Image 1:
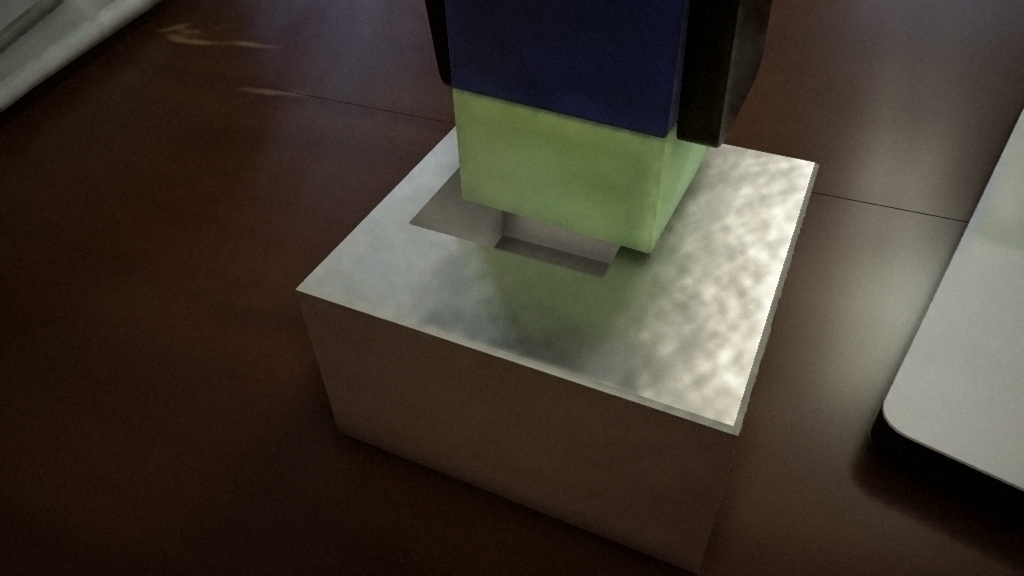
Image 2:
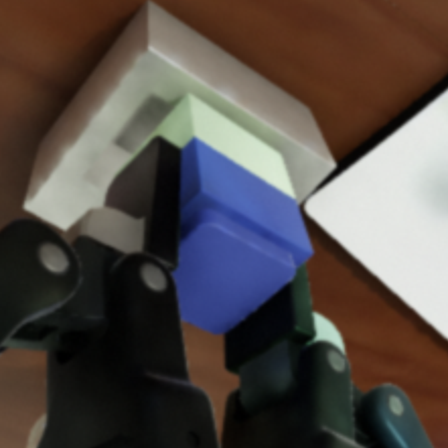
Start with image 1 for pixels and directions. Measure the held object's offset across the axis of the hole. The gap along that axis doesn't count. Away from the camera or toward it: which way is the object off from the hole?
away

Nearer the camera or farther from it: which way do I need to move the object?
Nearer the camera.

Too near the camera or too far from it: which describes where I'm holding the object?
Too far from it.

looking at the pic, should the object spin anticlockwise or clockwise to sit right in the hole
anticlockwise

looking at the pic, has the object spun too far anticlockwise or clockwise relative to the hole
clockwise

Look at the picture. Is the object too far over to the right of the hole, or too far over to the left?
right

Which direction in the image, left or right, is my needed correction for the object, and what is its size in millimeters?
Left, 7.9 mm

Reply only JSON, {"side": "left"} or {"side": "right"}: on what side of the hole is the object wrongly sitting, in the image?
{"side": "right"}
